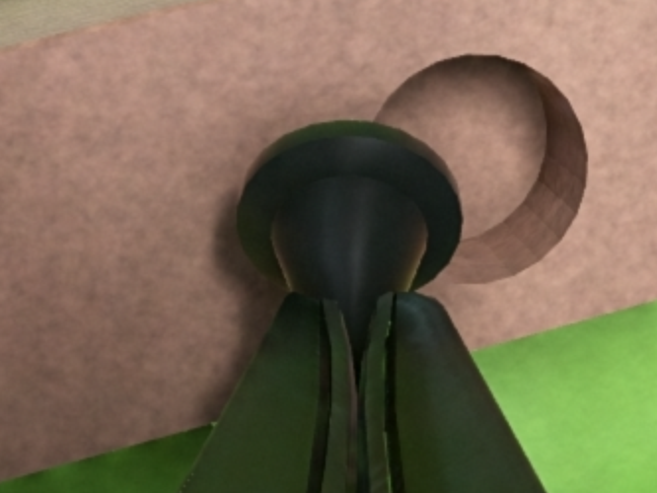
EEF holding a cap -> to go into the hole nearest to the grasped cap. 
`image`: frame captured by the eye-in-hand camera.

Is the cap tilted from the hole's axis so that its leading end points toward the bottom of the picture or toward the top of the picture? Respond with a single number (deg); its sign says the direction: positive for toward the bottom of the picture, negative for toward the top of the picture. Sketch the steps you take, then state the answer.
Leading end at [349, 197]
10 mm back along its center line: [348, 303]
If it were straight, that would be at [376, 241]
The difference has a component of 66.8 px toward the bottom of the picture
At about 15.18 px/mm, that's 66.8 / 15.18 = 4.4 mm
Its back end leans asin(4.4 / 10) = 26° that way, so its leading end points toward the top of the picture
So: -26

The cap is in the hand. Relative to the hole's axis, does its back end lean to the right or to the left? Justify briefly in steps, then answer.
Leading end at [349, 197]
10 mm back along its center line: [348, 303]
If it were straight, that would be at [376, 241]
The difference has a component of 23.9 px to the left
At about 15.22 px/mm, that's 23.9 / 15.22 = 1.6 mm
Its back end leans asin(1.6 / 10) = 9° that way, so its leading end points to the right
So: left
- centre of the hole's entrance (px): [475, 169]
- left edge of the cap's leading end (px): [238, 189]
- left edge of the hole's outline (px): [359, 173]
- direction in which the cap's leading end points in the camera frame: [0.04, -0.49, 0.87]
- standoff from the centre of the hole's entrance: 6.7 mm
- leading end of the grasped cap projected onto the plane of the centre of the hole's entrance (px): [333, 173]
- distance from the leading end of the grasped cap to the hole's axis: 11.0 mm
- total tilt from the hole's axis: 28 deg
